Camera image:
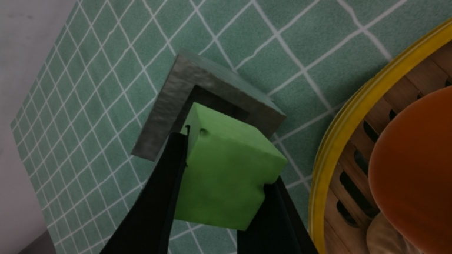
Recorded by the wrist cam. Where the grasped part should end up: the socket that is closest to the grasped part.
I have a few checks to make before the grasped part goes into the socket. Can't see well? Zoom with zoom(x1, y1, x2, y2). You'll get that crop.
zoom(50, 10, 290, 250)
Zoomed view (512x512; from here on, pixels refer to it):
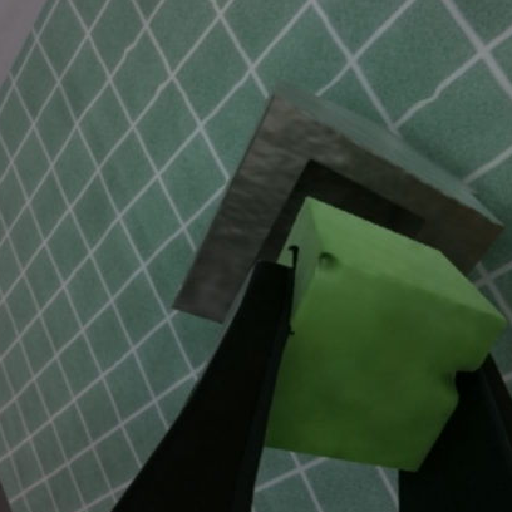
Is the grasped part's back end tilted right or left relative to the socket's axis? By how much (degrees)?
right, 5 degrees
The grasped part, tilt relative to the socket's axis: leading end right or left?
left
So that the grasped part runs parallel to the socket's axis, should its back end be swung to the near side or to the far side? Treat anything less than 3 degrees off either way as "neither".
far side
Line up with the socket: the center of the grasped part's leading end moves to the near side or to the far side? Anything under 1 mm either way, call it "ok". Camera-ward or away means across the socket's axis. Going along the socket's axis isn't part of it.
far side
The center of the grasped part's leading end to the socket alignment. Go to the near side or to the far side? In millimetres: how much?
far side, 1.7 mm
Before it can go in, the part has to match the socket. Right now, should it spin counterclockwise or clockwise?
clockwise
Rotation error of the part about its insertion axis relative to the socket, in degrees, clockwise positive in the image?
-4
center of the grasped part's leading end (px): (345, 290)
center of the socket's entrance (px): (338, 246)
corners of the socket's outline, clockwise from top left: (309, 157), (428, 220), (361, 315), (246, 273)
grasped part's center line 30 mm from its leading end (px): (378, 375)
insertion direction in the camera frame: [-0.18, -0.49, 0.85]
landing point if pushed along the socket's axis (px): (336, 241)
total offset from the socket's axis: 1.8 mm
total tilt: 9 degrees
